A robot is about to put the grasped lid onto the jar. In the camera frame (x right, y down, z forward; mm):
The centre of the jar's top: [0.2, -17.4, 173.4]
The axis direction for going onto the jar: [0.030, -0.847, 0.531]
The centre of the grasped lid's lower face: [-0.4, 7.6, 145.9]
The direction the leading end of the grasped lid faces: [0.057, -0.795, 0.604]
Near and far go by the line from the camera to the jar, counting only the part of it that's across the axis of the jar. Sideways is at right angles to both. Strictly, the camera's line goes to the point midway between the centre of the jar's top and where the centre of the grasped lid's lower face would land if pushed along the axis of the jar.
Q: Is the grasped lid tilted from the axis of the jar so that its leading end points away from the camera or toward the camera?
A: away
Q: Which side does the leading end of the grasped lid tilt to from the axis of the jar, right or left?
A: right
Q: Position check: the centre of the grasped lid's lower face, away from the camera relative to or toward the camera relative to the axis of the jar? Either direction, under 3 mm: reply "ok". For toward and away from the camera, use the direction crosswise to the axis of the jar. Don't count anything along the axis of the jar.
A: toward
